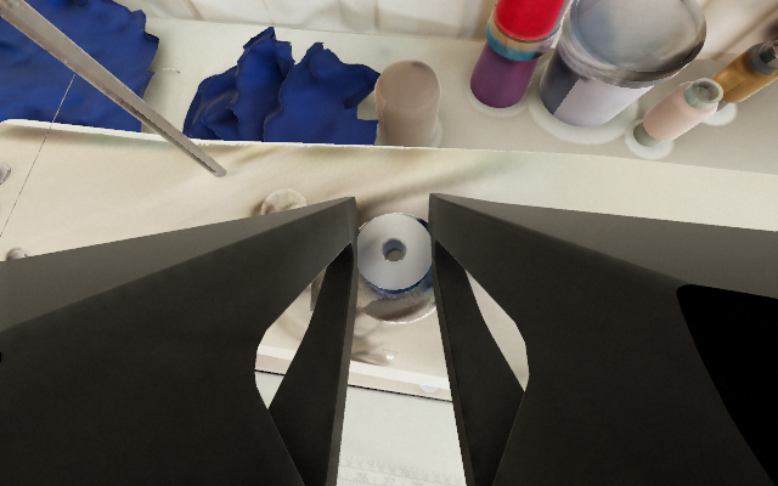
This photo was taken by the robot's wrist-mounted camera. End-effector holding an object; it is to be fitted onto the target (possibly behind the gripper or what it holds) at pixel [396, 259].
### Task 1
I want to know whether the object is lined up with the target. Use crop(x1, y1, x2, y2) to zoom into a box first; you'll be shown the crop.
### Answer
crop(350, 190, 480, 320)
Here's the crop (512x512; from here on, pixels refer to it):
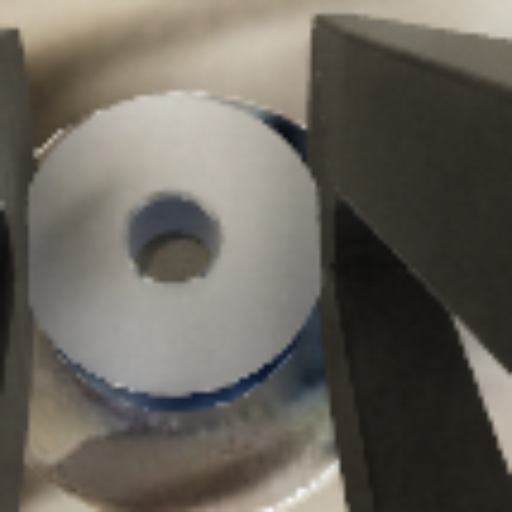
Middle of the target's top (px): [183, 276]
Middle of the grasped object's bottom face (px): [174, 270]
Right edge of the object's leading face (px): [316, 269]
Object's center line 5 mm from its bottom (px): [172, 253]
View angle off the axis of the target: 10°
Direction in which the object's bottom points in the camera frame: [0.04, 0.30, 0.95]
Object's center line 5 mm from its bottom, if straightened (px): [173, 258]
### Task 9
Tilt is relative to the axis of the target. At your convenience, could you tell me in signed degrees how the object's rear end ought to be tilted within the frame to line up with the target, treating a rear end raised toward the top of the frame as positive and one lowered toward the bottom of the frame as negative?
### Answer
-4°
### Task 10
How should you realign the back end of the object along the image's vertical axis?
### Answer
Tilt it down
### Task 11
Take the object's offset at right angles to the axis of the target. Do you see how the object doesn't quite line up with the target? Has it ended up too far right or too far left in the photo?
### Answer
It's ended up too far left.
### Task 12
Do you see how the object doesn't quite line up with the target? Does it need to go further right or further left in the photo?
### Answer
It needs to go further right.
